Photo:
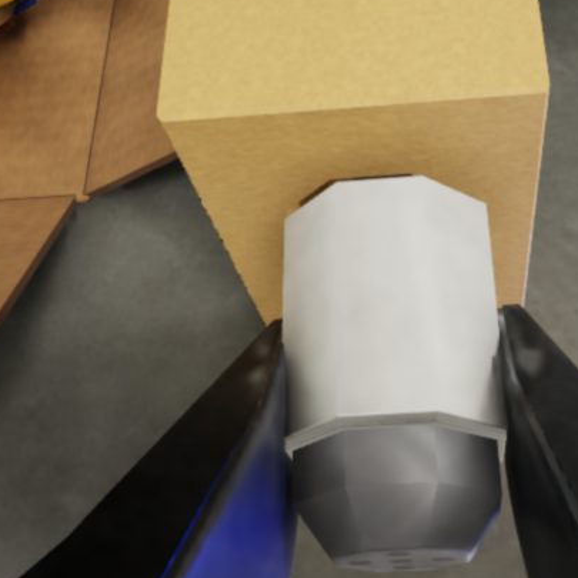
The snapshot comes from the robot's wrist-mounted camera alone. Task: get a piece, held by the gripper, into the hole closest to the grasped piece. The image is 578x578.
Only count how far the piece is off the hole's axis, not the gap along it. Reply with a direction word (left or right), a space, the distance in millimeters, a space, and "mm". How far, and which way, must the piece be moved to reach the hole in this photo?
left 1.1 mm
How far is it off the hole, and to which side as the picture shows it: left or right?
1.1 mm to the right
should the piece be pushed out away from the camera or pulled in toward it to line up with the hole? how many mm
pushed out away from the camera, 12.1 mm
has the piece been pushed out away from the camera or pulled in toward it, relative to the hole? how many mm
pulled in toward the camera, 12.1 mm
